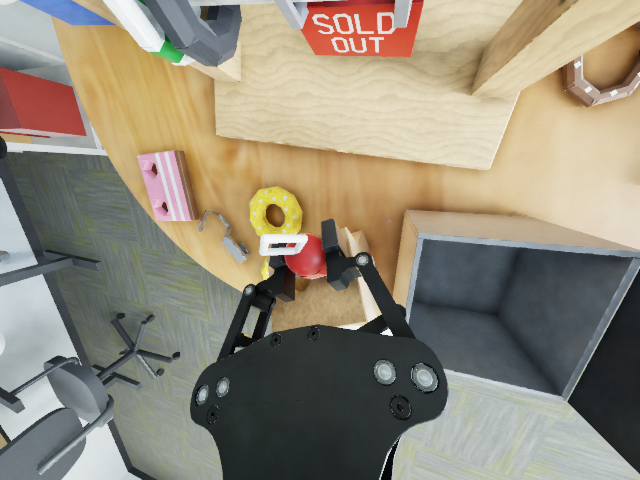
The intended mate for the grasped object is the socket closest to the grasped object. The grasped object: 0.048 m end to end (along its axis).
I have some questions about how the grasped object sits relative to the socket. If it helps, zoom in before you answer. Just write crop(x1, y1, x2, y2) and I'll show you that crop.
crop(220, 160, 390, 330)
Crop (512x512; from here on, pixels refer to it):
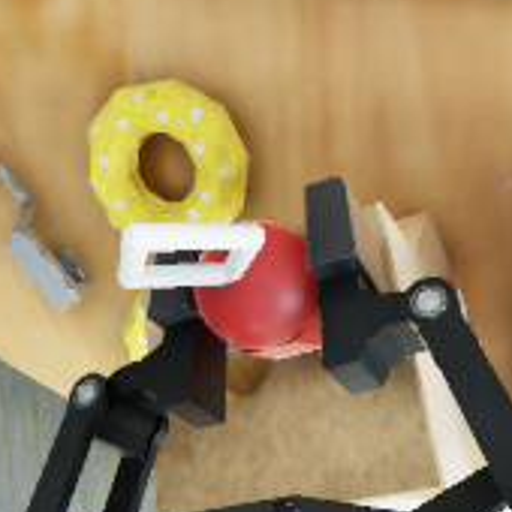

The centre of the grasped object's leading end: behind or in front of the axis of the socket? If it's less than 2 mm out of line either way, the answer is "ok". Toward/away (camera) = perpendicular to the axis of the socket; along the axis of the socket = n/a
in front

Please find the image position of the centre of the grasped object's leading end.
(289, 295)

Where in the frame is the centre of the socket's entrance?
(228, 342)

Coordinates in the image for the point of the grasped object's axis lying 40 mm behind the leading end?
(168, 250)

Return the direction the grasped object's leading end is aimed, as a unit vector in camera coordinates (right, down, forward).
[0.38, 0.23, 0.89]

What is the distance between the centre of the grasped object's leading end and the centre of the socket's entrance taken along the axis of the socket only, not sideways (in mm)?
7.5 mm

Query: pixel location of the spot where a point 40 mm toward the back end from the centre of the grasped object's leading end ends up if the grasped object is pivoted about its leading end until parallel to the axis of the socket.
(177, 228)
